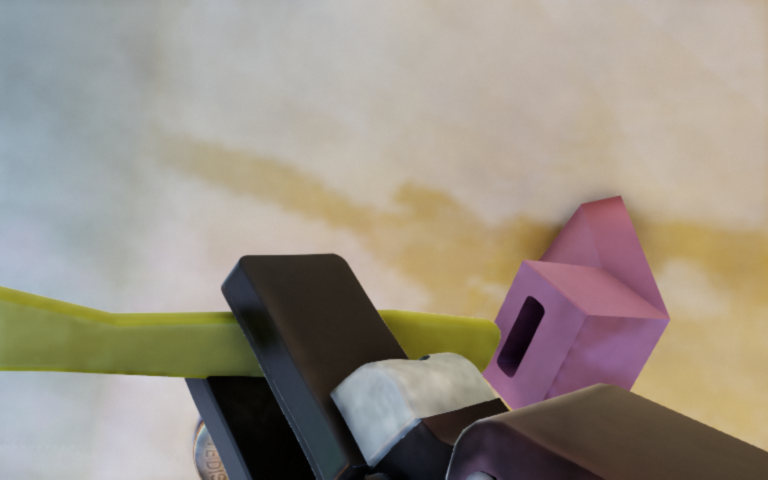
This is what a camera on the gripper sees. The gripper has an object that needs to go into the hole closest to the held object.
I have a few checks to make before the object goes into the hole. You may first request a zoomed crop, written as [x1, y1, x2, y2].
[390, 220, 650, 480]
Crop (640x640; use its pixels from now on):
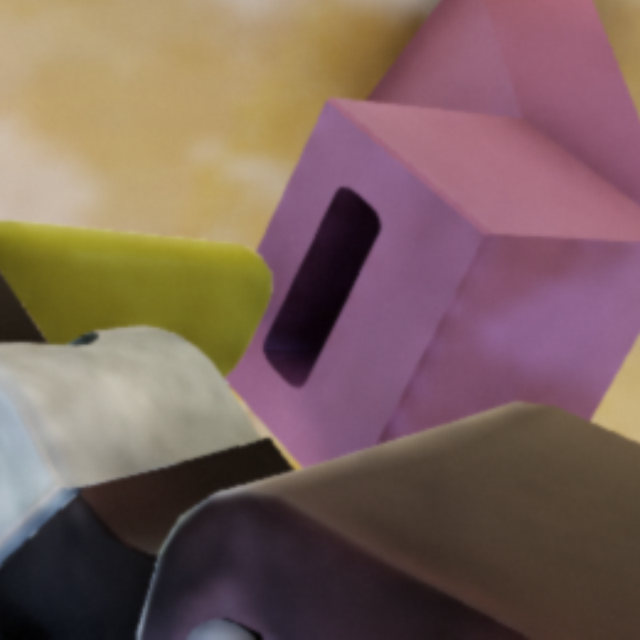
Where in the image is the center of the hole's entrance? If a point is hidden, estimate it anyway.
(320, 288)
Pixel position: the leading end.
(250, 322)
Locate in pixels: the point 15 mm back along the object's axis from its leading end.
(120, 318)
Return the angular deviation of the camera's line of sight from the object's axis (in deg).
43
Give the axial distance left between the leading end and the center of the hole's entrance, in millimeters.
10.8
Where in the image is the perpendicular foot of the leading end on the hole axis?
(229, 285)
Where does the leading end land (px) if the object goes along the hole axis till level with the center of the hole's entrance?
(341, 323)
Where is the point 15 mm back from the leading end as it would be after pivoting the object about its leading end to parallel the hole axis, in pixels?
(110, 320)
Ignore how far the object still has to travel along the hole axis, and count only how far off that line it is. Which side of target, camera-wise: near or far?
Near.
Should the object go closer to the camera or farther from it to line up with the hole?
Farther
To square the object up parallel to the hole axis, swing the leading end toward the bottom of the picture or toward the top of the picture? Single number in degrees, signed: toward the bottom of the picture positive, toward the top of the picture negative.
-1
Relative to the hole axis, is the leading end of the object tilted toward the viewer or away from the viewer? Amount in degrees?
5° away
